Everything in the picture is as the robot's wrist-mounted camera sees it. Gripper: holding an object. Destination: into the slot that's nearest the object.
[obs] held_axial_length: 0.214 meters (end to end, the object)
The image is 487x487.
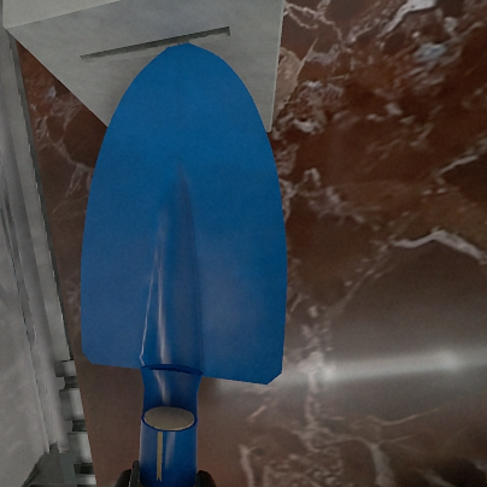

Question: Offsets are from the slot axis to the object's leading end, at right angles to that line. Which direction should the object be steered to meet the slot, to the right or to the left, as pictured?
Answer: It should be steered to the left.

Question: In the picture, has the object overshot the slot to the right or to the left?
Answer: It has overshot to the right.

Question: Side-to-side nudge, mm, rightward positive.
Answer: -7.8 mm

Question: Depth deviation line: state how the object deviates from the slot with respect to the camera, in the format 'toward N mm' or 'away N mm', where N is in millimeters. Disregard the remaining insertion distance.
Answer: toward 3.9 mm

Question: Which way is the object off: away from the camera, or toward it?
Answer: toward

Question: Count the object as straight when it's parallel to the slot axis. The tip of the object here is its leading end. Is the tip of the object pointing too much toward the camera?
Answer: No
